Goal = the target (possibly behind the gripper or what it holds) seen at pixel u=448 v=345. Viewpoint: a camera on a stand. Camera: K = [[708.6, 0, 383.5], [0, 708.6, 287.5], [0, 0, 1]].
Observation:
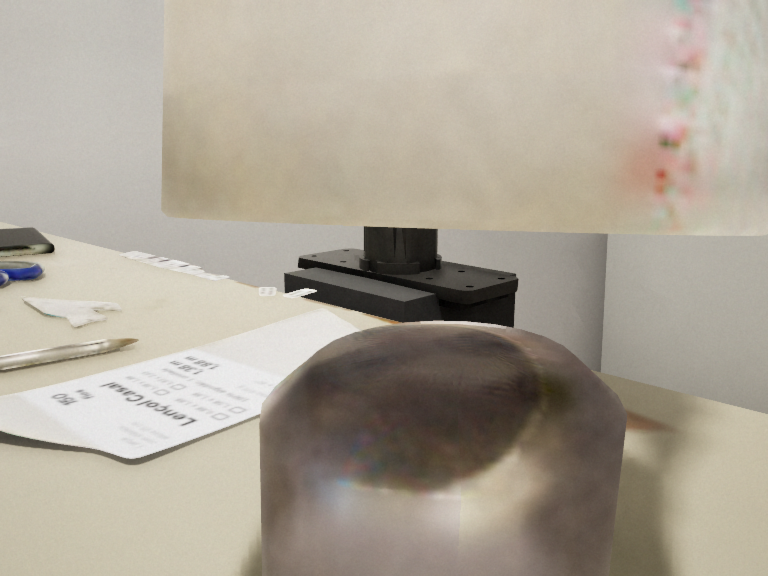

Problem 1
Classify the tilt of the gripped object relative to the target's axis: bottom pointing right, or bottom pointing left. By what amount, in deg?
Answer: left, 1 degree
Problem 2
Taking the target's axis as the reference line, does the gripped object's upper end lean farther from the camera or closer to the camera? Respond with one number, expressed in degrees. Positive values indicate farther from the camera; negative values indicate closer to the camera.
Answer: +7
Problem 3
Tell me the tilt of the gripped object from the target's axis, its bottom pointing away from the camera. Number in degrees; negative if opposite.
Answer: -7
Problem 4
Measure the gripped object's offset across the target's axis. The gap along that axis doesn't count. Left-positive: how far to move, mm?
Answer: 2.1 mm
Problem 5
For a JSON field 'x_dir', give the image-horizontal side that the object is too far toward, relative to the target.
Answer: right
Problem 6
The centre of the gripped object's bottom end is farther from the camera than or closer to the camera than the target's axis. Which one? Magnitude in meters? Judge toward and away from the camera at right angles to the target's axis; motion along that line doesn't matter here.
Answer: farther, 0.0083 m
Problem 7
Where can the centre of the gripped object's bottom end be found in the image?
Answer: x=461, y=224
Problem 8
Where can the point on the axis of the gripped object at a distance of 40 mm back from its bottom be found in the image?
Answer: x=470, y=21
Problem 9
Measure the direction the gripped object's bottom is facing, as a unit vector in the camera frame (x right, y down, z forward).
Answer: [-0.03, 0.99, 0.10]
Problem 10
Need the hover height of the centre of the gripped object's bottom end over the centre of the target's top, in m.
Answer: 0.0234 m
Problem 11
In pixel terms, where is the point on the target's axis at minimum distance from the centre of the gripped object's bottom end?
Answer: x=451, y=229
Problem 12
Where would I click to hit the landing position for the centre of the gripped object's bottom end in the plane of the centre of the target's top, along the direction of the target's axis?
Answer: x=458, y=333
